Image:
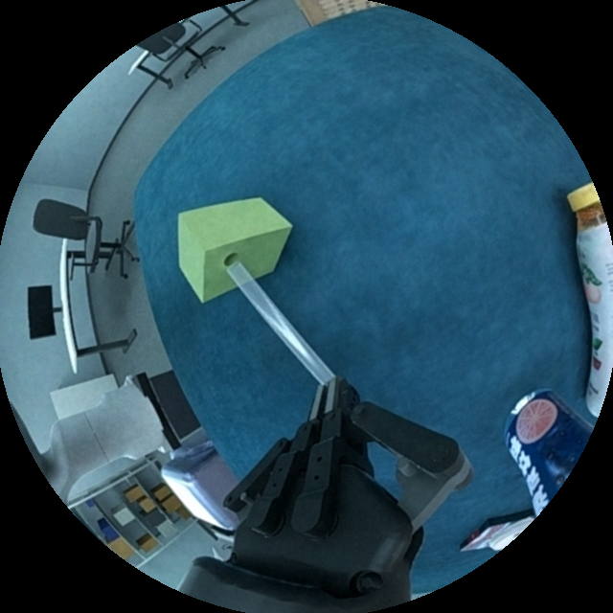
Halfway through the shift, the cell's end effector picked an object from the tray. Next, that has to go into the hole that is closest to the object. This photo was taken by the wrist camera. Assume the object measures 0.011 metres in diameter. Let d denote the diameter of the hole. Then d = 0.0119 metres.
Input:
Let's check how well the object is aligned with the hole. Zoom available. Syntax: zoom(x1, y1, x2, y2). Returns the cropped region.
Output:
zoom(200, 240, 300, 340)
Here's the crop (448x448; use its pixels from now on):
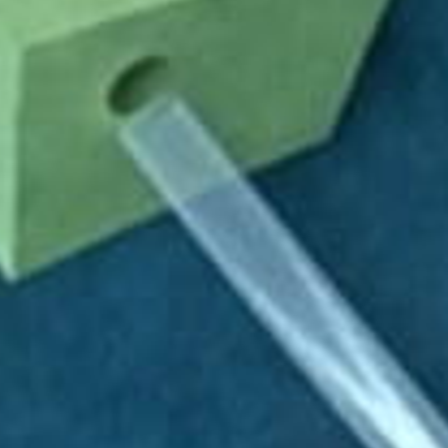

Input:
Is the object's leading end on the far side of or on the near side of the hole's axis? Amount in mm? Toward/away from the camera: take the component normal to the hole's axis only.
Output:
3.3 mm to the far side

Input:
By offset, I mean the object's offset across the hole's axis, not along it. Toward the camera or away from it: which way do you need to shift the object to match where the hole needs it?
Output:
Toward

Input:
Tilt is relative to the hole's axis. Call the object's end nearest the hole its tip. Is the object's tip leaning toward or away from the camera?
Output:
It's leaning toward the camera.

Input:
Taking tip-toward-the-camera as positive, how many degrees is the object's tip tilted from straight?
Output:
13.6 degrees

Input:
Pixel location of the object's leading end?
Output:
(148, 116)

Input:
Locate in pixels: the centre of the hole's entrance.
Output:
(140, 85)

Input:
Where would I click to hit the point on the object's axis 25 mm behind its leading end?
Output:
(247, 240)

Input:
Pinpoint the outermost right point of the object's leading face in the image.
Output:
(176, 93)

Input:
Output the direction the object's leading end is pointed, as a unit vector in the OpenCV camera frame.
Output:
[-0.64, -0.77, -0.03]

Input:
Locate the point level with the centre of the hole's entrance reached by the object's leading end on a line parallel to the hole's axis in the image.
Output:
(137, 103)
